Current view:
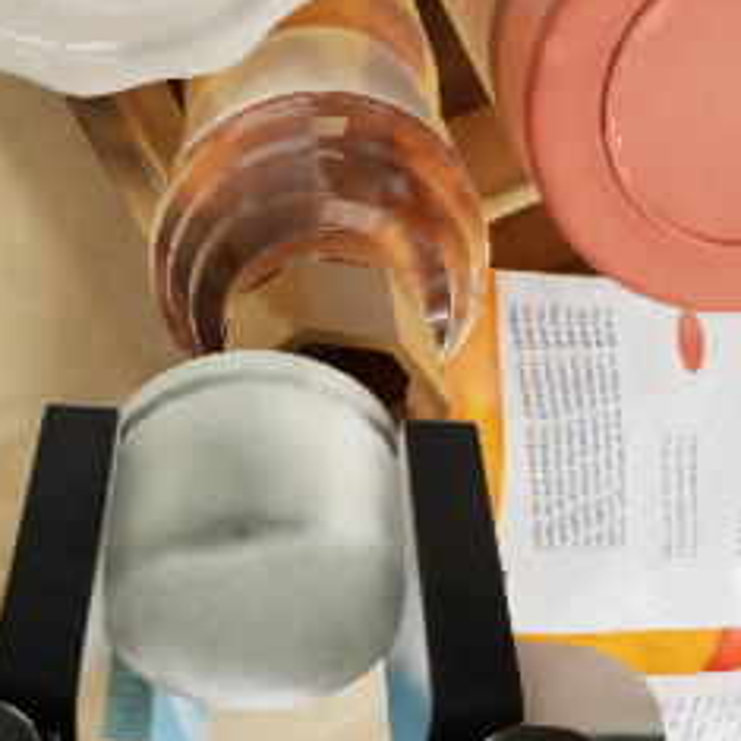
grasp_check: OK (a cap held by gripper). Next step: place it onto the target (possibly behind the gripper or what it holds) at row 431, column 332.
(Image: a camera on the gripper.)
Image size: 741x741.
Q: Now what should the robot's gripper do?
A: Tilt the cap's rear end 7 deg toward the camera, pivoting on its leading end. Shift the cap 7.9 mm right. Then guide it straight on.
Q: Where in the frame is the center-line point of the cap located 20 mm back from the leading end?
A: [252, 618]
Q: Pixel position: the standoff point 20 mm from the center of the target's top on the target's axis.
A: [340, 549]
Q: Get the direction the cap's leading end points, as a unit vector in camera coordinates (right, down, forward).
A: [0.01, -0.56, 0.83]
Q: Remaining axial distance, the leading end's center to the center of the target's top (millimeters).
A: 6.0 mm
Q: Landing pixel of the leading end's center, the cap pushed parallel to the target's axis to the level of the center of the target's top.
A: [254, 437]
